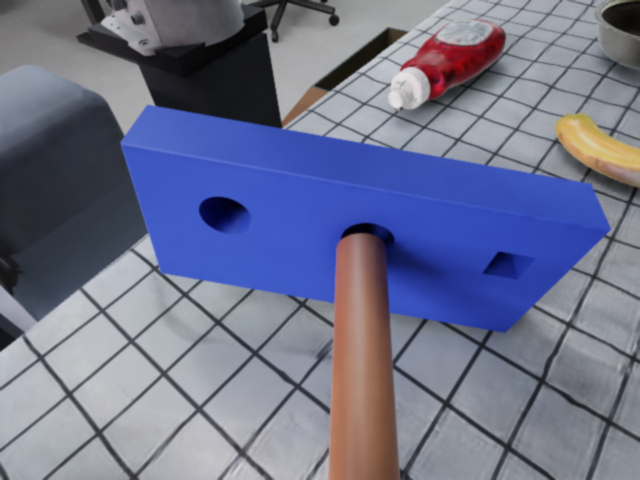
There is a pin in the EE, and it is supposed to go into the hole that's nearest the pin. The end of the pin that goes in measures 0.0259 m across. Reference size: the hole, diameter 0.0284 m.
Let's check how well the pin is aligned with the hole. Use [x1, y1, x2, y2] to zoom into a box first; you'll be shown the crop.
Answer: [230, 210, 450, 430]
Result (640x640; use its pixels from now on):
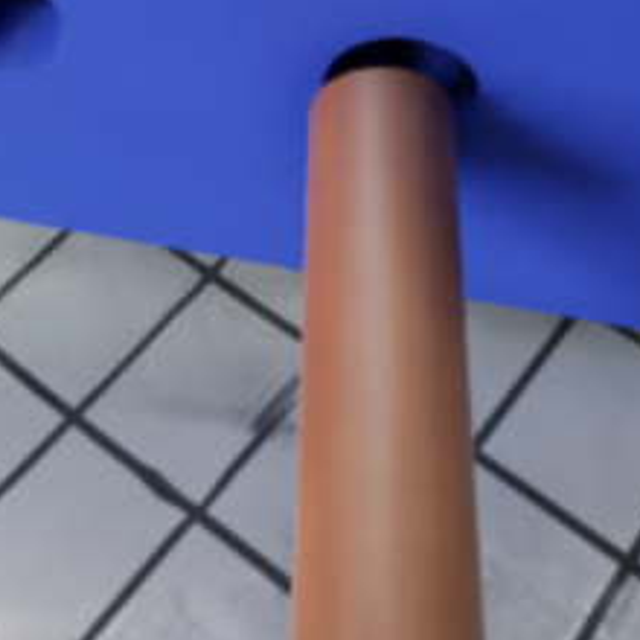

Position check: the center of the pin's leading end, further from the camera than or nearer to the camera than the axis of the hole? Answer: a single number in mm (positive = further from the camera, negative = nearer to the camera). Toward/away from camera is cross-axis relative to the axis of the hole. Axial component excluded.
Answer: 2.9

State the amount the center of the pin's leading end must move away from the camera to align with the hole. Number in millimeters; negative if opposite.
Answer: -2.9

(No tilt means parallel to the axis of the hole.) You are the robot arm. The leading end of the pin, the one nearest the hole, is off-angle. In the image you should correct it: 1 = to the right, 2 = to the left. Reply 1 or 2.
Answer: 1

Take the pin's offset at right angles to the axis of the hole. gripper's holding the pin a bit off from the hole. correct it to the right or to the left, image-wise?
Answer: to the right

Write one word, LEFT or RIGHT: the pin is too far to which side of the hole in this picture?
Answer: LEFT

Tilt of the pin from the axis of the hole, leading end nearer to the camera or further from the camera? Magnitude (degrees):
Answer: 0 deg
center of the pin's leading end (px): [380, 109]
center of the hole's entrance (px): [400, 90]
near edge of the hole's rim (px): [404, 38]
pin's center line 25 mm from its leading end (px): [382, 223]
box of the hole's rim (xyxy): [322, 37, 479, 139]
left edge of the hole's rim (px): [322, 85]
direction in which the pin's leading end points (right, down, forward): [0.05, -0.76, 0.65]
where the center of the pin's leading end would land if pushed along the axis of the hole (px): [381, 99]
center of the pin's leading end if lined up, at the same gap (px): [399, 100]
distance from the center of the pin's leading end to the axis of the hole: 4.4 mm
